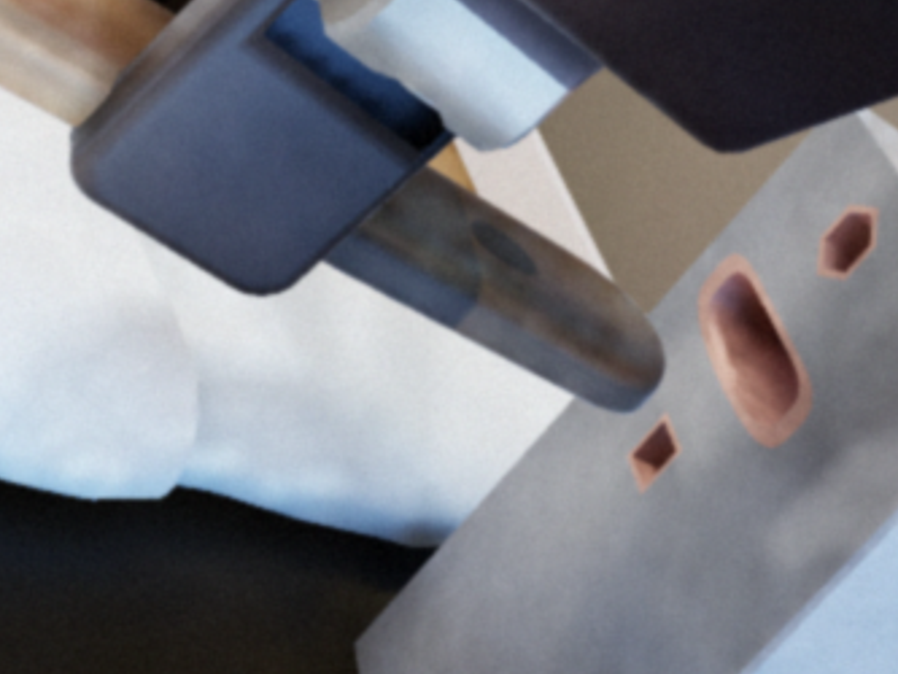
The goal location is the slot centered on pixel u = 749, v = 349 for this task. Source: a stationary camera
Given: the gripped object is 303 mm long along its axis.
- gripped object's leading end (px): (640, 362)
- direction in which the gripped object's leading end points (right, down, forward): [0.70, 0.45, 0.55]

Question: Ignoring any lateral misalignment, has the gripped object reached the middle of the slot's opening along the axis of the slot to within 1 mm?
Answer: no
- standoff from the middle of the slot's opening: 0.009 m
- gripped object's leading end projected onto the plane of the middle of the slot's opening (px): (705, 399)
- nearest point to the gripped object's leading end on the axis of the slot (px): (684, 310)

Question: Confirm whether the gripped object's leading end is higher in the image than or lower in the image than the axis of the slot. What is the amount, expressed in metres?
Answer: lower, 0.007 m

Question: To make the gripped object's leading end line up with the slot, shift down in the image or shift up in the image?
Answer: up

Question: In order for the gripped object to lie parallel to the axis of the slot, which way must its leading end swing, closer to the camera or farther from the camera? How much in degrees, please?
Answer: farther, 1°

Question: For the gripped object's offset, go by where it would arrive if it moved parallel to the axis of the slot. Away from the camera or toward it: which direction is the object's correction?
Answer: Toward the camera.

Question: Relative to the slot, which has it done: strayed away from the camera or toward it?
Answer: away
